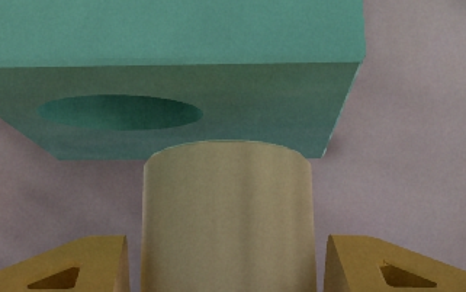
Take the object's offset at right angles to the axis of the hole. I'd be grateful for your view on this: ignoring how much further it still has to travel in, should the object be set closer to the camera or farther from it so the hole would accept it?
farther
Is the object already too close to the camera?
Yes
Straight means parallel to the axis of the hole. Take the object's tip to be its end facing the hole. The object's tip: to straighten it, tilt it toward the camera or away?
Toward, by 7°.
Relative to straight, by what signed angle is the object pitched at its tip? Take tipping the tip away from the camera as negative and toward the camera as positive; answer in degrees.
-7°
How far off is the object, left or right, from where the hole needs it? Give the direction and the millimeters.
13 mm right
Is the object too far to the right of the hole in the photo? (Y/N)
Y
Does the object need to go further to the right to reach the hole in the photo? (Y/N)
N
